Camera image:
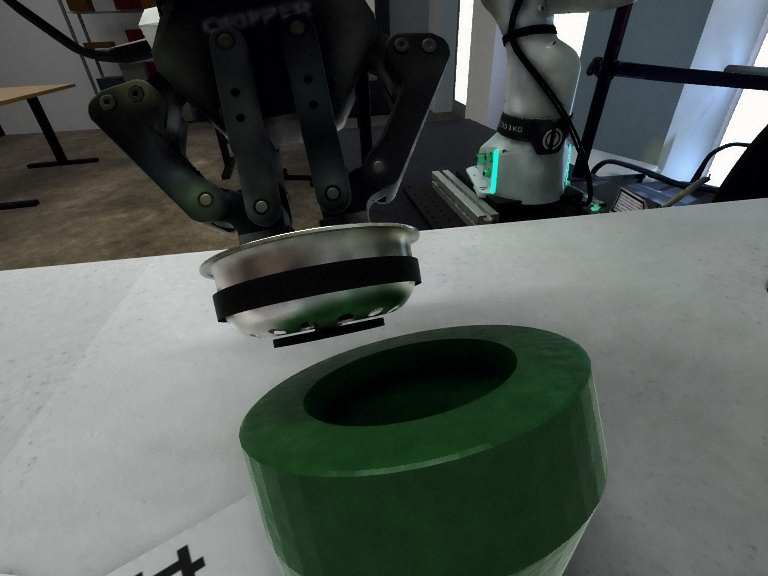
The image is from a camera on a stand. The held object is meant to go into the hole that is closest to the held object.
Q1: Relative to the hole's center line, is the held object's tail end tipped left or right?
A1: Right
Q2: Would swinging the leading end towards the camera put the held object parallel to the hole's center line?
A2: No
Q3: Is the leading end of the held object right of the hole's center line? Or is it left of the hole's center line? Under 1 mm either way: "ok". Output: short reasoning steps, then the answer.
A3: Leading end at (330, 336), hole at (407, 372)
Gap along the axis ≈ 18.3 mm
Pushed straight in, it lands at (342, 381)
Its miss has a component of 66.0 px left
Scale that way ≈ 2.68 px/mm
Offset = 66.0 / 2.68 = 24.6 mm
=> Left
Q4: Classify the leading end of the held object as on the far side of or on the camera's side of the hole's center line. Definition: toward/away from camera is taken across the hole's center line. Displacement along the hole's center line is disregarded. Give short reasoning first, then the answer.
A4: Leading end at (330, 336), hole at (407, 372)
Gap along the axis ≈ 18.3 mm
Pushed straight in, it lands at (342, 381)
Its miss has a component of 7.6 px away from the camera
Scale that way ≈ 0.86 px/mm
Offset = 7.6 / 0.86 = 8.8 mm
=> Far side
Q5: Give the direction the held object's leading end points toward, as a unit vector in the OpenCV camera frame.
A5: [0.20, 0.98, -0.07]
